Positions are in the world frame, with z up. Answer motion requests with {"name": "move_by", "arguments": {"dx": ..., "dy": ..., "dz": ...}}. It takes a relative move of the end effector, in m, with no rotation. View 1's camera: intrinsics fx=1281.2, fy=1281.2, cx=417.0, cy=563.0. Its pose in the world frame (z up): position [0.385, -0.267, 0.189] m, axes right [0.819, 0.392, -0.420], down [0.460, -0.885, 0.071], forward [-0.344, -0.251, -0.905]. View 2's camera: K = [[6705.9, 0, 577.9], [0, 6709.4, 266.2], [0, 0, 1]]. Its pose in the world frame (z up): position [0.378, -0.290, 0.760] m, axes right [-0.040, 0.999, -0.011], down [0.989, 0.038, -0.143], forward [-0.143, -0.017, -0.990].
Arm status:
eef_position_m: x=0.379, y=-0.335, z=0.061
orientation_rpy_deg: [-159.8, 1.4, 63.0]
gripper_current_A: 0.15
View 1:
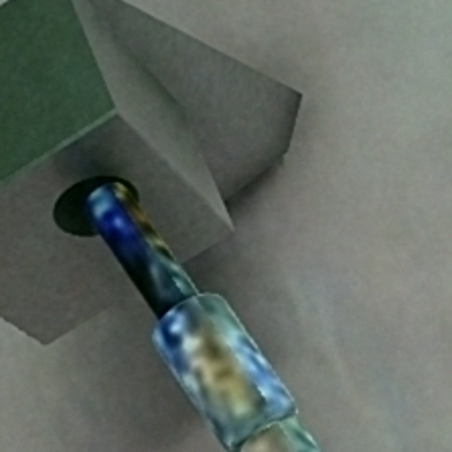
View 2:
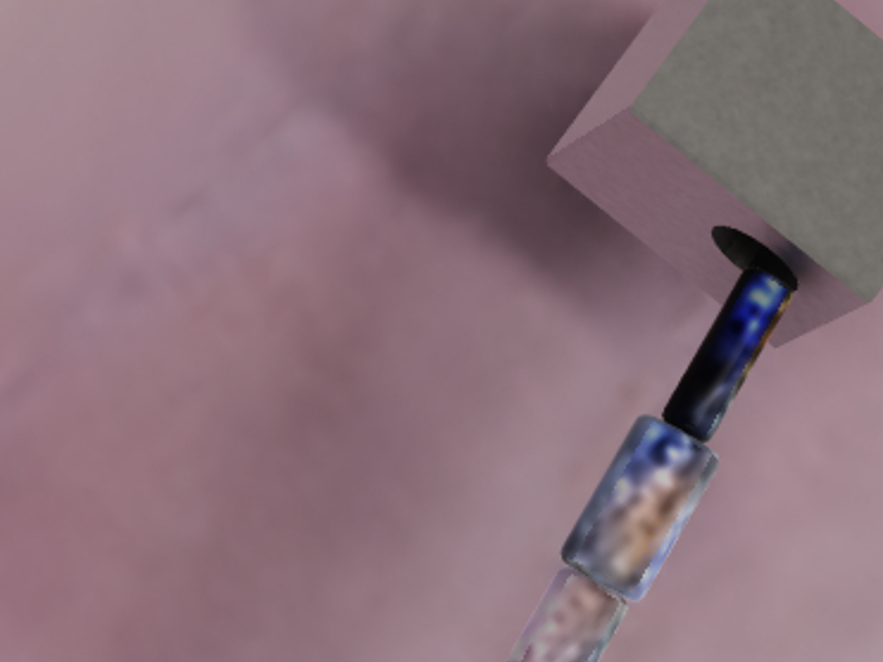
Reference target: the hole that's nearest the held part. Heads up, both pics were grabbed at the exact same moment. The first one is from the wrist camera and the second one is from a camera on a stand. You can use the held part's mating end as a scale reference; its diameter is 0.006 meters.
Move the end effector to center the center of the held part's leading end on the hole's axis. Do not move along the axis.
{"name": "move_by", "arguments": {"dx": -0.001, "dy": -0.003, "dz": -0.002}}
